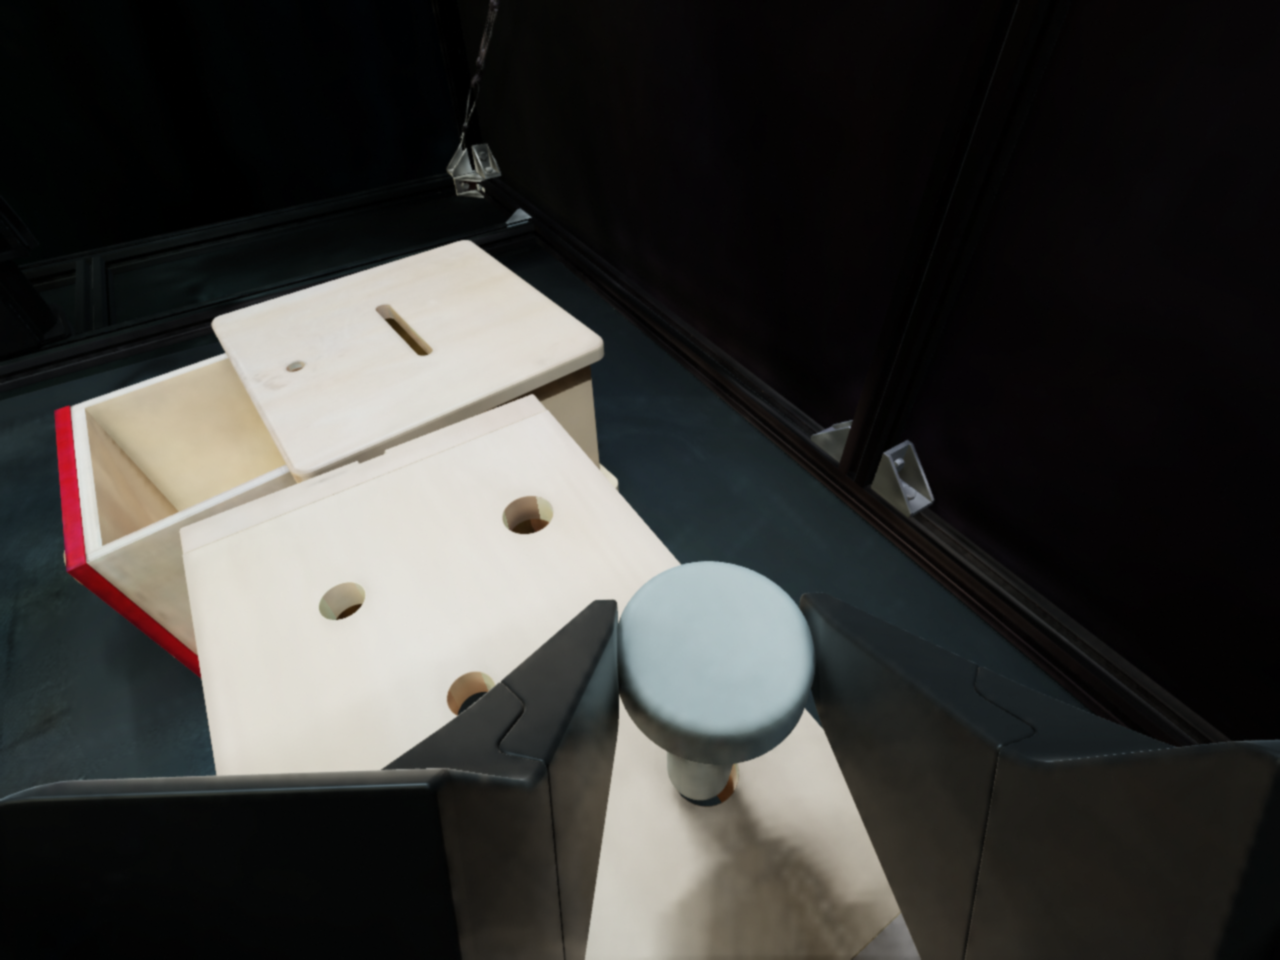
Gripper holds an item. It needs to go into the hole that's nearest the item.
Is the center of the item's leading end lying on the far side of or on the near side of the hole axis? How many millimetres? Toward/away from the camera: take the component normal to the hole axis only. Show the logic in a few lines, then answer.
Bottom at (698, 767), hole at (704, 769)
Gap along the axis ≈ 5.3 mm
Pushed straight in, it lands at (697, 775)
Its miss has a component of 7.8 px to the near side
Scale that way ≈ 4.46 px/mm
Offset = 7.8 / 4.46 = 1.7 mm
=> near side, 1.7 mm
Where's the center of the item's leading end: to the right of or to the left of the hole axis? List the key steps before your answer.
Bottom at (698, 767), hole at (704, 769)
Gap along the axis ≈ 5.3 mm
Pushed straight in, it lands at (697, 775)
Its miss has a component of 6.2 px left
Scale that way ≈ 4.39 px/mm
Offset = 6.2 / 4.39 = 1.4 mm
=> left
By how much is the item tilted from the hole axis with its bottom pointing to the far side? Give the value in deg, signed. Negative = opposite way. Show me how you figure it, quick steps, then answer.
Bottom at (698, 767)
50 mm back along its center line: (712, 653)
If it were straight, that would be at (714, 658)
The difference has a component of 4.7 px to the far side
At about 5.39 px/mm, that's 4.7 / 5.39 = 0.9 mm
Its top leans asin(0.9 / 50) = 1° that way, so its bottom points to the near side
=> -1
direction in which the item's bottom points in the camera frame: [0.02, 0.71, 0.70]
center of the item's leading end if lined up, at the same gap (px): (705, 761)
